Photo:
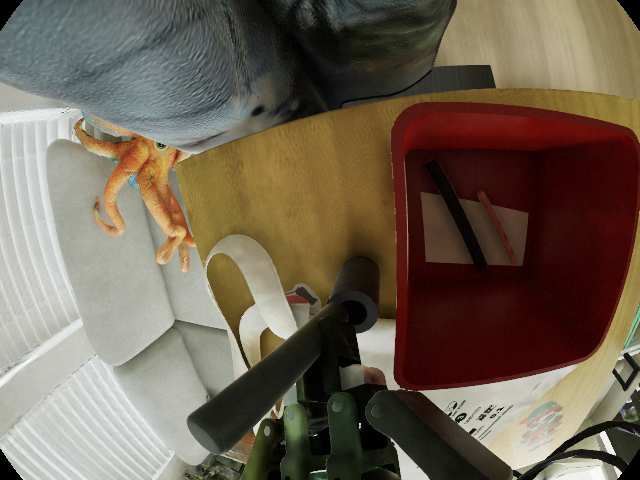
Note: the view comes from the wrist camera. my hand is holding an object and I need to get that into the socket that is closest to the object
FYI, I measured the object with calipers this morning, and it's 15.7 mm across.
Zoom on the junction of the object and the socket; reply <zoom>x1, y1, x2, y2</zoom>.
<zoom>280, 260, 430, 410</zoom>
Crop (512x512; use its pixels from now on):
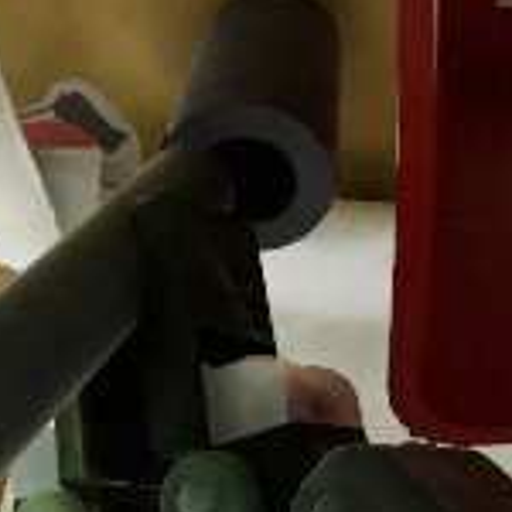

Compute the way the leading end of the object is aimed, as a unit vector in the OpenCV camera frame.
[0.42, -0.13, 0.90]

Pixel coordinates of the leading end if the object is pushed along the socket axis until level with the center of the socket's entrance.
[199, 168]

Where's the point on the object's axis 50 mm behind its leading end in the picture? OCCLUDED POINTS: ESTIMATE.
[50, 328]

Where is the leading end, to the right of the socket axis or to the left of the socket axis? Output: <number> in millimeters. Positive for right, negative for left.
-8

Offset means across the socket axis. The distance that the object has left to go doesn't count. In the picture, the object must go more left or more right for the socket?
More right

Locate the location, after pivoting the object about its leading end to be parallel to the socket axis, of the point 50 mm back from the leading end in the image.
[128, 393]

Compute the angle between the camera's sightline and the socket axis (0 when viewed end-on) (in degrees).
34°

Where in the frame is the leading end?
[195, 183]

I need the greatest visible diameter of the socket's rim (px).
107 px

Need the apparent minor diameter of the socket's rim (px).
86 px

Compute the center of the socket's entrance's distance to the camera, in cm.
16.1 cm

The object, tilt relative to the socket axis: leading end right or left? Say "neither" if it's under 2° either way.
Right

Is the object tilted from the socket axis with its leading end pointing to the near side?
No

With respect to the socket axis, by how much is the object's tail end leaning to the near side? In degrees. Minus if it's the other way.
7

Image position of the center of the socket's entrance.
[245, 182]
